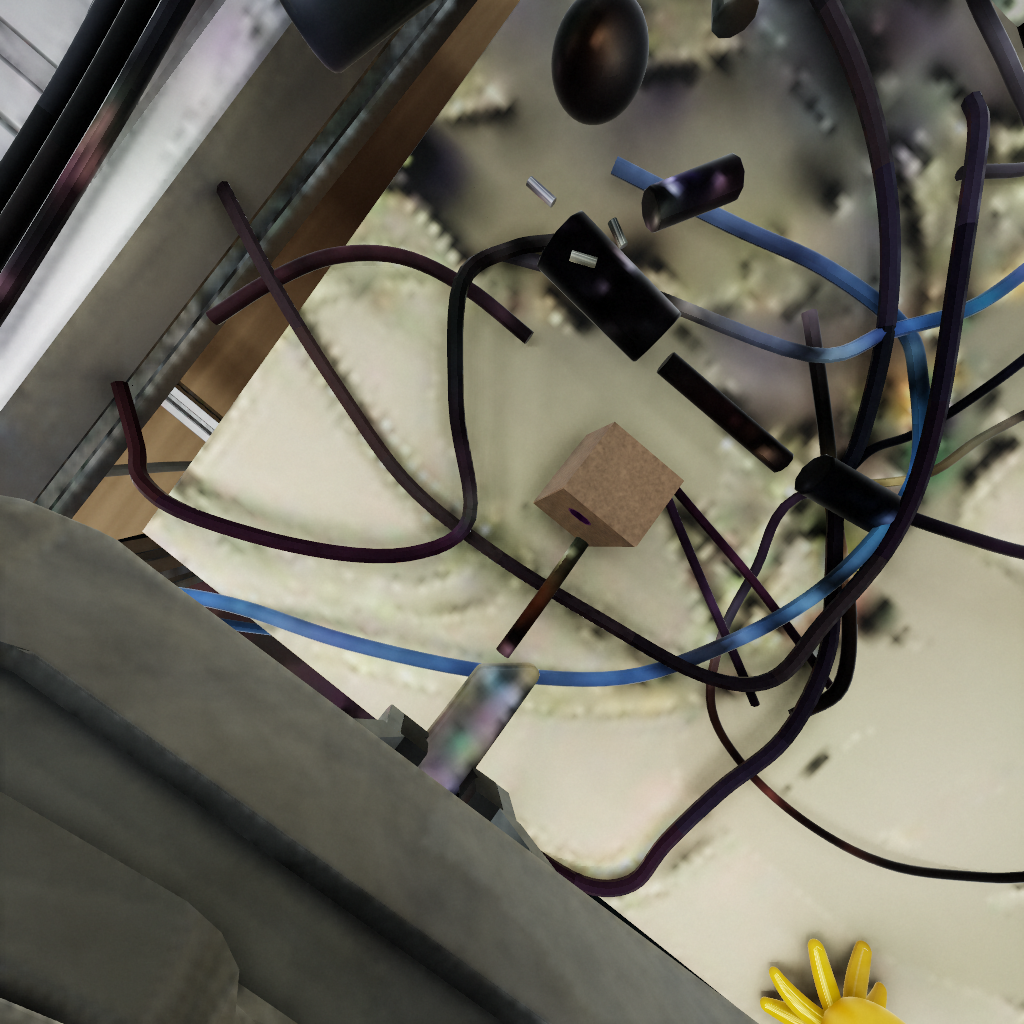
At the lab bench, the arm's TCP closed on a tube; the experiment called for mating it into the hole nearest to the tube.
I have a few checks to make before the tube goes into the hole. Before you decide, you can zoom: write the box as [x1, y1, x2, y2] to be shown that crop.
[520, 500, 640, 620]
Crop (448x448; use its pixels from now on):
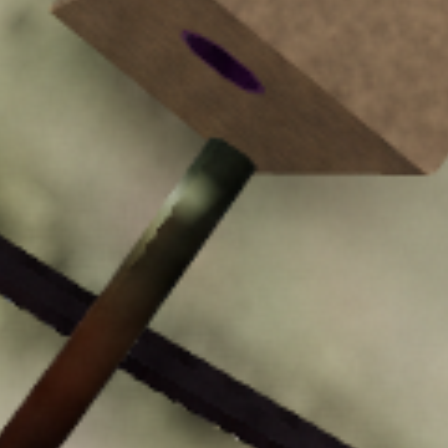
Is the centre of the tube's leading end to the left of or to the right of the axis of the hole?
Right
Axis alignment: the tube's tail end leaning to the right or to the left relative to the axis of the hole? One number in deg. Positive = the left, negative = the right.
+0.1
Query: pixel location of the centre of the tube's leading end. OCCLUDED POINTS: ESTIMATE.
[234, 152]
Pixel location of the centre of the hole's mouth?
[222, 62]
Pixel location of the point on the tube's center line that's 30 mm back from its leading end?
[33, 419]
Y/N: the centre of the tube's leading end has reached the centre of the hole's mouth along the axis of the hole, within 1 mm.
No
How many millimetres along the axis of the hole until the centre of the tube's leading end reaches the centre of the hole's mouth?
5.4 mm
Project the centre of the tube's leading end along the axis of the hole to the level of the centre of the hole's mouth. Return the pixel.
[269, 106]
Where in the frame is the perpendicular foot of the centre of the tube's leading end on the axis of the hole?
[186, 109]
